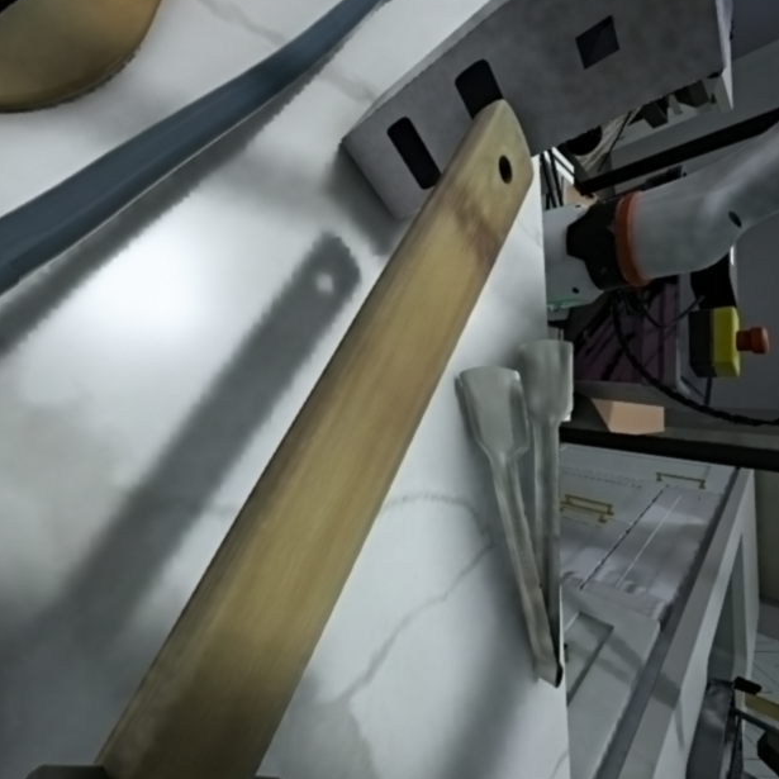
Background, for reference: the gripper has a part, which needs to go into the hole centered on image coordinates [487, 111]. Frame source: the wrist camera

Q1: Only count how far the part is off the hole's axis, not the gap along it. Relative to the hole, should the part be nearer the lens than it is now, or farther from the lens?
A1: Farther
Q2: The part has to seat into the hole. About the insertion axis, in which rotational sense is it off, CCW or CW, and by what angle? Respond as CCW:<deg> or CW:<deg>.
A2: CW:2
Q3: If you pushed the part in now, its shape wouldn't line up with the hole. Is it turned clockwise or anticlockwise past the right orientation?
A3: It's turned clockwise past it.
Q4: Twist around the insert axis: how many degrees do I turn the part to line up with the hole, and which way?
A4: 2°, counterclockwise
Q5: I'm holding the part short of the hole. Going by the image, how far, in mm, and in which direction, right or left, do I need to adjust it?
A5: 10.3 mm, left
